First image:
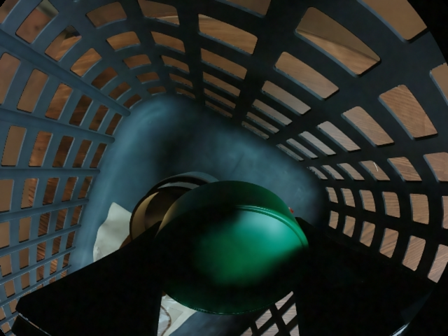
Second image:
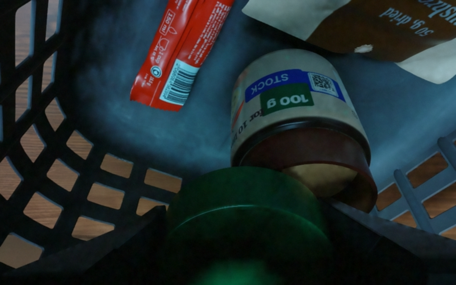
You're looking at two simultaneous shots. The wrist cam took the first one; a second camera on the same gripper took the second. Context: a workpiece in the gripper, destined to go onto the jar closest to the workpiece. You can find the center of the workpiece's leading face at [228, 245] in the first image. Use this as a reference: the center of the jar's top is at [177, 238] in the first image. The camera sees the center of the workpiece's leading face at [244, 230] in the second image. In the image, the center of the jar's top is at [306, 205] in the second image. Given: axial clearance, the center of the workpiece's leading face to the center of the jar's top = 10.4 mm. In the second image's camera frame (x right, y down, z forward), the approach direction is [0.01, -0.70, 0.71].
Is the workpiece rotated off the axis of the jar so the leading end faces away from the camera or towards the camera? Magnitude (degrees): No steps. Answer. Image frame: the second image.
14° away
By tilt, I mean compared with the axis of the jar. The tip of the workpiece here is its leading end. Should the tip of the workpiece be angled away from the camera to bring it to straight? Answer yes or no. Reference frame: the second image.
no
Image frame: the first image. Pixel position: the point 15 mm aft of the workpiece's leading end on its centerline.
[230, 266]
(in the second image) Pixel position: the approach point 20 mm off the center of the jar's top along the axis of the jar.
[315, 248]
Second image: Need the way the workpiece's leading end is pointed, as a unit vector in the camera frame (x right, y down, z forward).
[0.02, -0.52, 0.86]
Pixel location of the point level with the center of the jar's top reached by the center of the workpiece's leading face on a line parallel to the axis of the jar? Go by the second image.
[243, 210]
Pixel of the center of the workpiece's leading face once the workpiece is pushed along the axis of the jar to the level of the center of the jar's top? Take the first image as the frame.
[228, 237]
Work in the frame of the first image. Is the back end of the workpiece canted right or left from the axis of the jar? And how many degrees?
3° right
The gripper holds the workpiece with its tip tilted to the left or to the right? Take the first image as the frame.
The tip is tilted to the left.
